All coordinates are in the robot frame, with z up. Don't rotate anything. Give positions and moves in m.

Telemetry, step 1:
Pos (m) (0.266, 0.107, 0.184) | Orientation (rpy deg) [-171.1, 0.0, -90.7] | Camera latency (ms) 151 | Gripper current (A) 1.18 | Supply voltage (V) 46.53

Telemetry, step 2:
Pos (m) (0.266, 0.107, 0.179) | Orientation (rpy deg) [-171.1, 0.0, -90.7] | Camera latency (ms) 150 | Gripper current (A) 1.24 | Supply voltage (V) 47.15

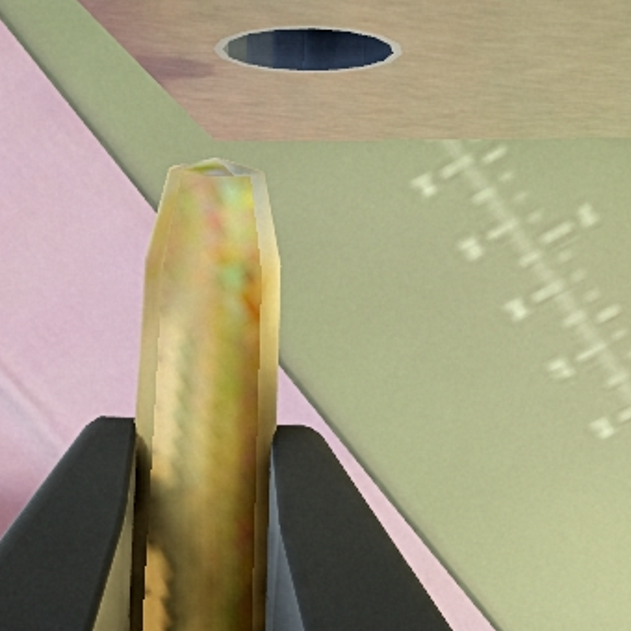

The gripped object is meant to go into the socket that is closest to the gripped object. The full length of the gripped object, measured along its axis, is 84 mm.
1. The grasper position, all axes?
(0.266, 0.107, 0.179)
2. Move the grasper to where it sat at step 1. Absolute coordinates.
(0.266, 0.107, 0.184)
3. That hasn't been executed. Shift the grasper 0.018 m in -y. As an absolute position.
(0.266, 0.089, 0.179)
